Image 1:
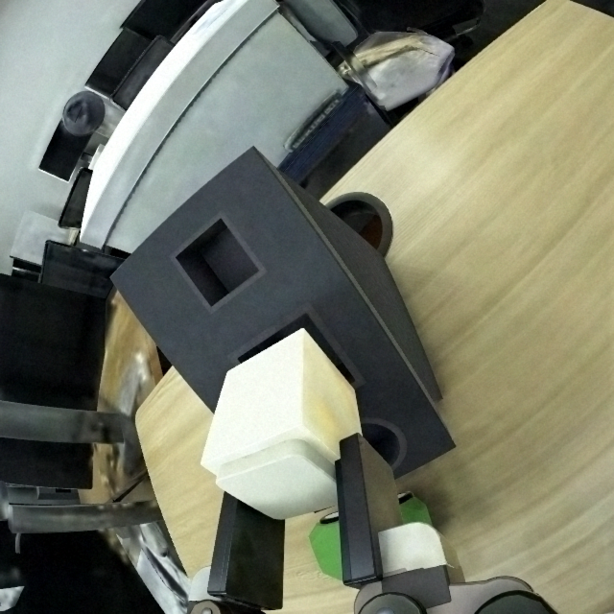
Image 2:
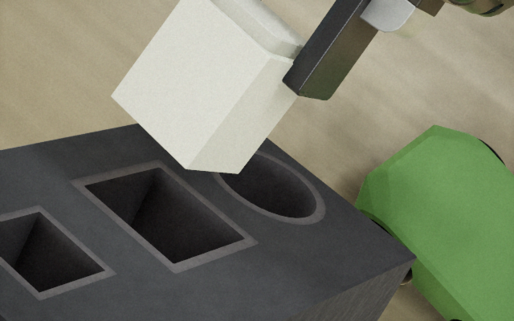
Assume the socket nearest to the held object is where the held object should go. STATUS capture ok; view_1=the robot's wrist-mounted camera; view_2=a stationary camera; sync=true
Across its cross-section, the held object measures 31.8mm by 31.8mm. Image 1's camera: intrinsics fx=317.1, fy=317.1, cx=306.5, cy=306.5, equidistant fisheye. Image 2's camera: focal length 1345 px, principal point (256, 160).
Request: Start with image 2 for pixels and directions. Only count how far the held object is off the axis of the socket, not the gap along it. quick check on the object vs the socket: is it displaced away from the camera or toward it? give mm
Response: toward the camera, 2.7 mm
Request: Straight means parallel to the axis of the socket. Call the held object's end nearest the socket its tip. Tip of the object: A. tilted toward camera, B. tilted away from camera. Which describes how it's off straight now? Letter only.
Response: A
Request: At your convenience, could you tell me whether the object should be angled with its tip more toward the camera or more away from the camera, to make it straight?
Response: Away
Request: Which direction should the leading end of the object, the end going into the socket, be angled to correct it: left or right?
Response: right
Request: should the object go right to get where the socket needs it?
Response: yes
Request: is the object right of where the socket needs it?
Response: no
